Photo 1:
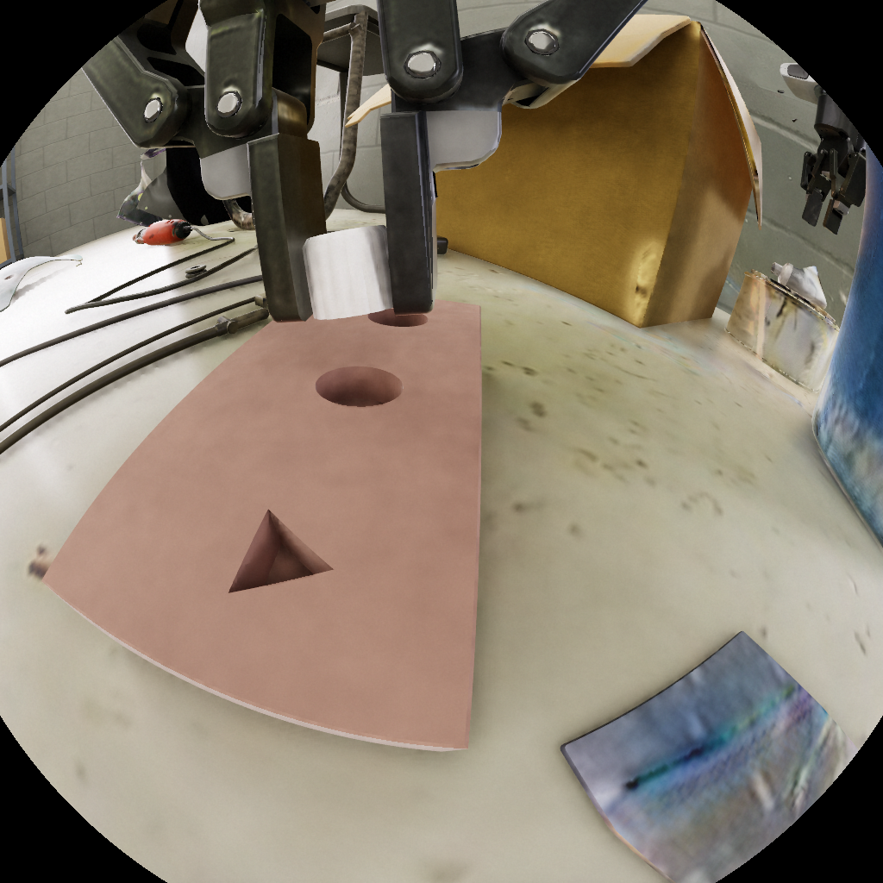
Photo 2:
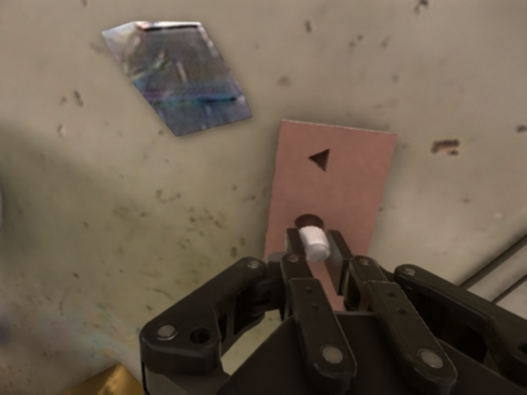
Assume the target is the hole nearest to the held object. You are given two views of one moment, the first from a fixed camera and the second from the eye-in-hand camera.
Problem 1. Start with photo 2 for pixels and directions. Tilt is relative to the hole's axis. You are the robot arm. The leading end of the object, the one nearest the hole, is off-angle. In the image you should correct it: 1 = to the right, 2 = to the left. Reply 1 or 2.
1

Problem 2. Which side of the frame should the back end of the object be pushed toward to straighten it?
Left

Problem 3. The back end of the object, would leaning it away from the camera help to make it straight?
No

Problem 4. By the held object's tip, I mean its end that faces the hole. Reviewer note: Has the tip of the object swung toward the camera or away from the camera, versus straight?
The tip has swung 8° toward the camera.

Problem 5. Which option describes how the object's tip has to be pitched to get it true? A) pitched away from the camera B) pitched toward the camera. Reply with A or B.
A
